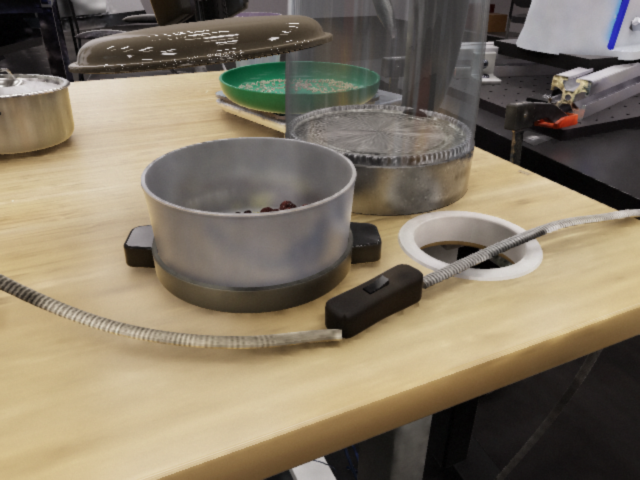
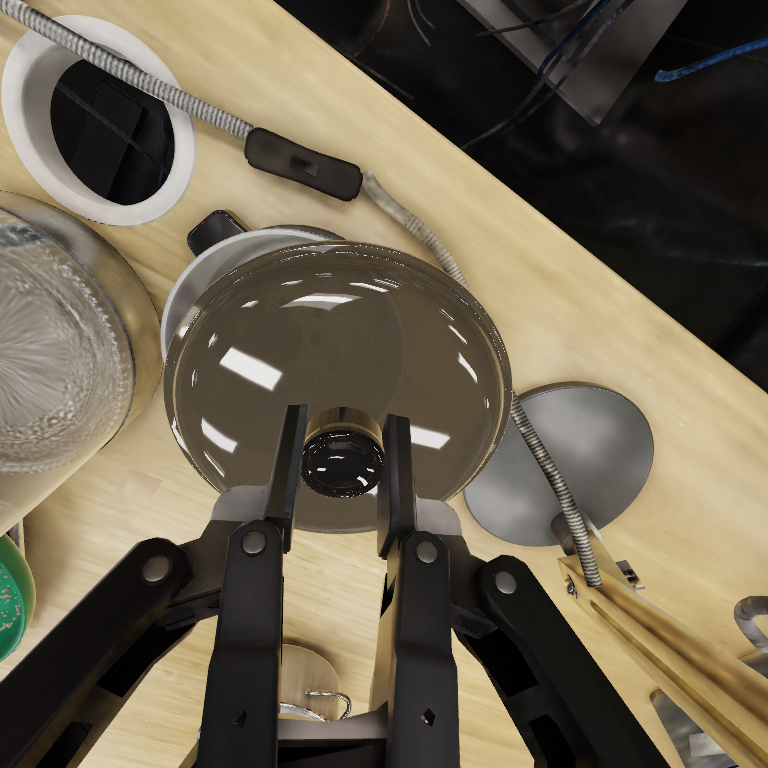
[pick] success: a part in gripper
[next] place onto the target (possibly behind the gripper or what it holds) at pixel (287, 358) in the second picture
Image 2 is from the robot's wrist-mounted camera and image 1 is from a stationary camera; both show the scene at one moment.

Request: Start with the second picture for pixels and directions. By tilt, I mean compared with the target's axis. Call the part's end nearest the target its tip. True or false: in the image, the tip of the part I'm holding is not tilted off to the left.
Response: False
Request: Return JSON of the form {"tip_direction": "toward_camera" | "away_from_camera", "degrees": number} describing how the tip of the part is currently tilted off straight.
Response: {"tip_direction": "toward_camera", "degrees": 7}
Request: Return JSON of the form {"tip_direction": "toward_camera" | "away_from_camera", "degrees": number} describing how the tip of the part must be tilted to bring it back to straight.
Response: {"tip_direction": "away_from_camera", "degrees": 7}
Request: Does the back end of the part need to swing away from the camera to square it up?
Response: No
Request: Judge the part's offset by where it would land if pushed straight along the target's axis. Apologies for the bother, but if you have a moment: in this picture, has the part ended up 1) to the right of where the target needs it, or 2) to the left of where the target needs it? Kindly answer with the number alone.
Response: 1
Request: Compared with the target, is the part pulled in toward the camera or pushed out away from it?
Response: Pulled in
